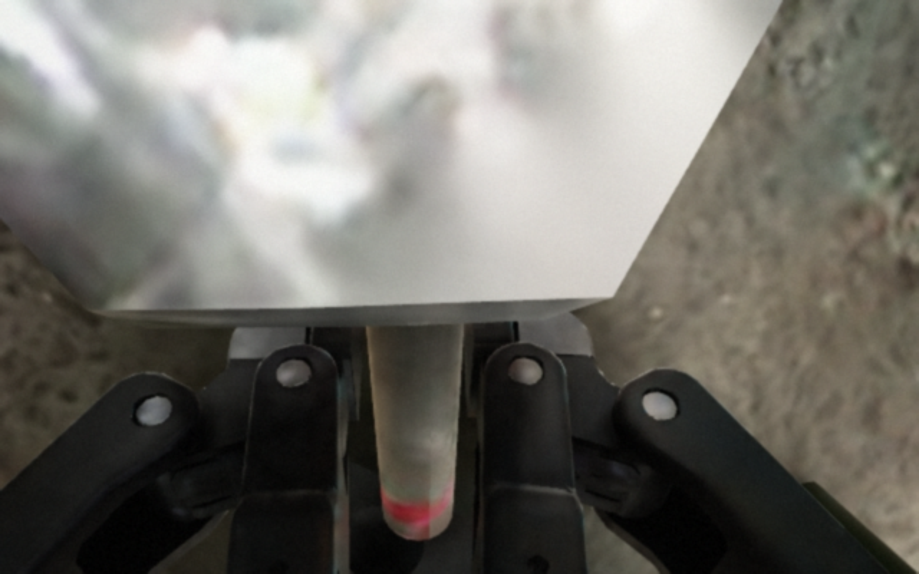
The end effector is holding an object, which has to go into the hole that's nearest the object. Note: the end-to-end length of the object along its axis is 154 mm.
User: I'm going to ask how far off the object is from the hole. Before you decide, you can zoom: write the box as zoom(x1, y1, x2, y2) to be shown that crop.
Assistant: zoom(270, 274, 570, 574)
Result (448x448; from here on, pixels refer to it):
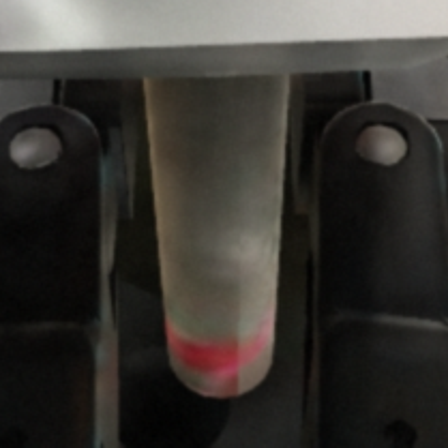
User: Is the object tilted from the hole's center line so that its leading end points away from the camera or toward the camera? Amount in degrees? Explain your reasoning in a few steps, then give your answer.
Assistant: Leading end at (220, 351)
50 mm back along its center line: (214, 176)
If it were straight, that would be at (250, 173)
The difference has a component of 7.0 px toward the camera
At about 4.97 px/mm, that's 7.0 / 4.97 = 1.4 mm
Its tail end leans asin(1.4 / 50) = 2° that way, so its leading end points away from the camera
=> 2° away
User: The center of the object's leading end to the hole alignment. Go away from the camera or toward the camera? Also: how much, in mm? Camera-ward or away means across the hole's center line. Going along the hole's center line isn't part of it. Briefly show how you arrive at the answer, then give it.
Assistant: Leading end at (220, 351), hole at (166, 401)
Gap along the axis ≈ 1.0 mm
Pushed straight in, it lands at (220, 354)
Its miss has a component of 53.6 px away from the camera
Scale that way ≈ 5.01 px/mm
Offset = 53.6 / 5.01 = 10.7 mm
=> 10.7 mm toward
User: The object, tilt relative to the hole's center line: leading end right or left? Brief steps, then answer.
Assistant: Leading end at (220, 351)
50 mm back along its center line: (214, 176)
If it were straight, that would be at (250, 173)
The difference has a component of 34.9 px left
At about 6.51 px/mm, that's 34.9 / 6.51 = 5.4 mm
Its tail end leans asin(5.4 / 50) = 6° that way, so its leading end points right
=> Right
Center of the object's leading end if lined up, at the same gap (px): (166, 398)
